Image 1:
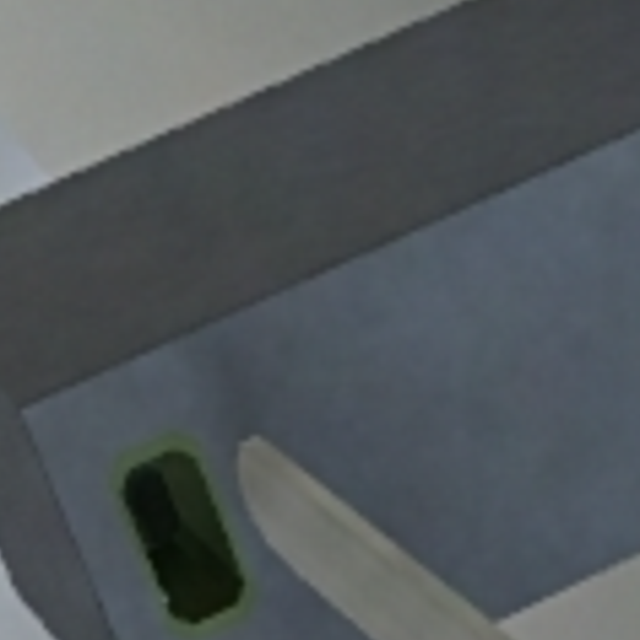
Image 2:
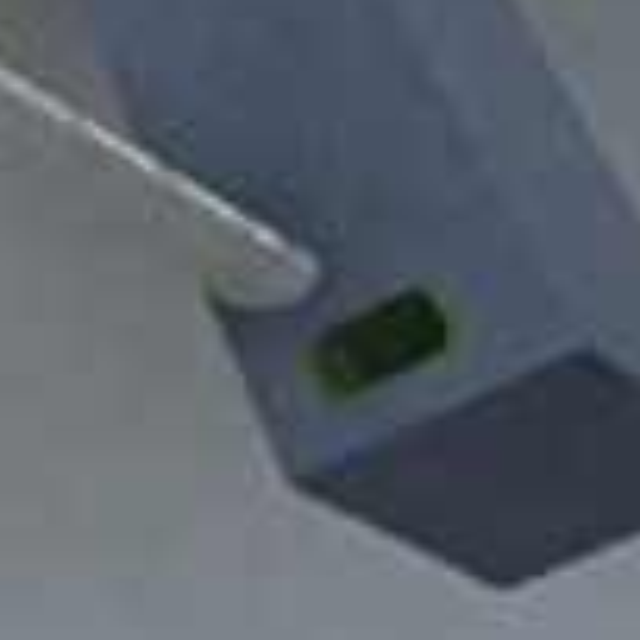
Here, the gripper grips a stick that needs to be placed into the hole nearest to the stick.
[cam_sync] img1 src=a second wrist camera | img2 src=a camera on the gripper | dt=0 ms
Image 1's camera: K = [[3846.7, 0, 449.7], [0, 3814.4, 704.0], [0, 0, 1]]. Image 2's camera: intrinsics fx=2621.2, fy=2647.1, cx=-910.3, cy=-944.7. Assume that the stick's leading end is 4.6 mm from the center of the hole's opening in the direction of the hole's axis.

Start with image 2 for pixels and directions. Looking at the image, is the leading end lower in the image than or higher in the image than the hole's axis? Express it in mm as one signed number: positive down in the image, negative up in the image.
0.0

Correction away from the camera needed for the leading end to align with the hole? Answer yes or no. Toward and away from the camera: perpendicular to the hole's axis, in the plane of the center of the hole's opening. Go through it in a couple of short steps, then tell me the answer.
Image 2: leading end at [287, 291], hole at [379, 343]
Image 1: leading end at [254, 483], hole at [183, 537]
Let g be the gap along the axis, d the offset away from image 2's camera, and s the offset downward in image 2
s ≈ 0.0 mm
In image 2 it looks 6.5 mm out along the axis: 0.45 g + 0.89 d = 6.5
In image 1 it looks 0.6 mm out along the axis: 0.4 g - 0.26 d - 0.88 s = 0.6
Solving: g = 4.7 mm, d = 4.9 mm
Answer: no

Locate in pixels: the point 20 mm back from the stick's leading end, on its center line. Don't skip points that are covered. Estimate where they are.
[149, 209]

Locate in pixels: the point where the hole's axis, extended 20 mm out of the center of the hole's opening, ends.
[245, 267]

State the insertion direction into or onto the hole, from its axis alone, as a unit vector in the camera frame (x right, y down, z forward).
[0.71, 0.50, 0.49]

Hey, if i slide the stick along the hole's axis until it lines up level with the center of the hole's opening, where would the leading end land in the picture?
[317, 307]

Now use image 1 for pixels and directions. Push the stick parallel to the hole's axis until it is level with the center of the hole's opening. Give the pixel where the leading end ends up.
[228, 461]
